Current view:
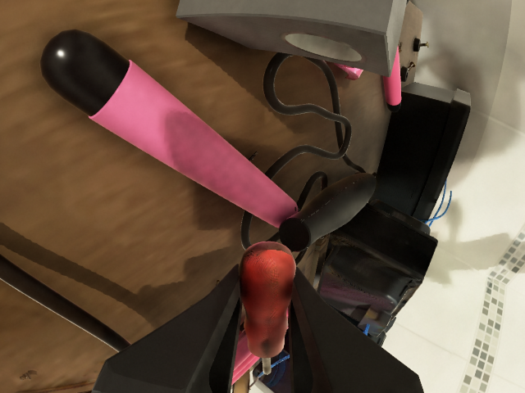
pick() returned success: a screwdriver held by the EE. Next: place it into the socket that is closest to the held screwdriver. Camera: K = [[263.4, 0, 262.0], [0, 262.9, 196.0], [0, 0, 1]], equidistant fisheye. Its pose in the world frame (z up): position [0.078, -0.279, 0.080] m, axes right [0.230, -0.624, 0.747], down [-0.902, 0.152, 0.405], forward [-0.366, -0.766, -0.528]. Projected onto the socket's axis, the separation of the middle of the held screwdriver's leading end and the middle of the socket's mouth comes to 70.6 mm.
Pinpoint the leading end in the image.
(267, 249)
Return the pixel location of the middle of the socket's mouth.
(323, 48)
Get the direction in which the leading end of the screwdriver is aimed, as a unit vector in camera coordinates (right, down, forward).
[-0.01, -0.91, -0.41]
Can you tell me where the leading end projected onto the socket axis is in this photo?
(267, 249)
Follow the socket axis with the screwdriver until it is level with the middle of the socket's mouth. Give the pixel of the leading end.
(322, 47)
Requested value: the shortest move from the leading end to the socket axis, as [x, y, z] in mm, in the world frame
[0.0, -0.3, 0.1]
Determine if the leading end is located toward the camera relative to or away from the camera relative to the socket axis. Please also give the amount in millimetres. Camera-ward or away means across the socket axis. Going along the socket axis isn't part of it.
toward, 0.2 mm
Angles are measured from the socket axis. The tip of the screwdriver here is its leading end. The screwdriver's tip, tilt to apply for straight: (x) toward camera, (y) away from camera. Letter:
y
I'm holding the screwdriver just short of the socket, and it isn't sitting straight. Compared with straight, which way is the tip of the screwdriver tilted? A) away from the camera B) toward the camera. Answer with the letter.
B
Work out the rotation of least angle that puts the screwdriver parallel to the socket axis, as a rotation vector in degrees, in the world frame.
[0, -9, -10]
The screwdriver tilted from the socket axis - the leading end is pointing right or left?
left
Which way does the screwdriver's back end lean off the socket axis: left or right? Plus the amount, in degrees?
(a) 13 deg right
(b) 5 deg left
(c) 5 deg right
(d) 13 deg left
a
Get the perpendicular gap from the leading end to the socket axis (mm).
0.3 mm
